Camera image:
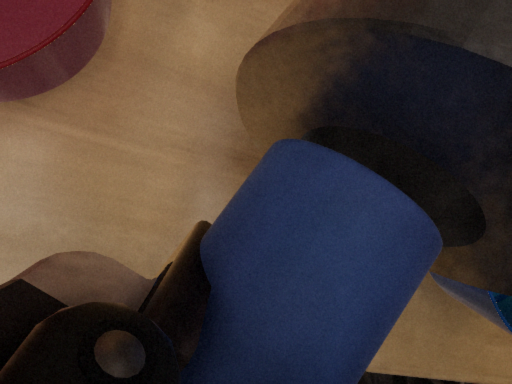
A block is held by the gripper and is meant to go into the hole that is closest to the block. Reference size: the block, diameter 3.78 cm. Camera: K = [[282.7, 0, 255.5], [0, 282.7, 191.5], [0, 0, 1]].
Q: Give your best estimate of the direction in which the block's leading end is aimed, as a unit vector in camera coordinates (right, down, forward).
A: [0.59, -0.80, 0.11]
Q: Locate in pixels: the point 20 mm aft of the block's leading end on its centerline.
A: (292, 275)
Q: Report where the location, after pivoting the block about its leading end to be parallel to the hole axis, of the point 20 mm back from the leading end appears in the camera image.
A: (293, 276)
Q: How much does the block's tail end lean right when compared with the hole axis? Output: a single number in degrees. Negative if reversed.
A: -1.0
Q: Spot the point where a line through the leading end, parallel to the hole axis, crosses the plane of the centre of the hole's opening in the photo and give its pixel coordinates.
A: (359, 177)
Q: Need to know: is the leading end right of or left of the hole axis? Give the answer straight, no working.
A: left
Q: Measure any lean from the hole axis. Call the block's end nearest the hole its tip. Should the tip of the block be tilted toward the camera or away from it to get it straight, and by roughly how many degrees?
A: Away from the camera, 4.7°
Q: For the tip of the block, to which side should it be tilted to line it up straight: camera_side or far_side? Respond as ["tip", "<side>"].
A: ["tip", "far_side"]
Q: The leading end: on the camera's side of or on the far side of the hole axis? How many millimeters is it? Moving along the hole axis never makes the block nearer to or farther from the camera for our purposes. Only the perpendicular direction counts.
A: 2.3 mm to the camera's side
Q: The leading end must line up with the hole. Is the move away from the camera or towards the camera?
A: away
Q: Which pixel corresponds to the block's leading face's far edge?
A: (338, 213)
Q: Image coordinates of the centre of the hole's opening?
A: (375, 191)
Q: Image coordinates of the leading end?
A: (347, 195)
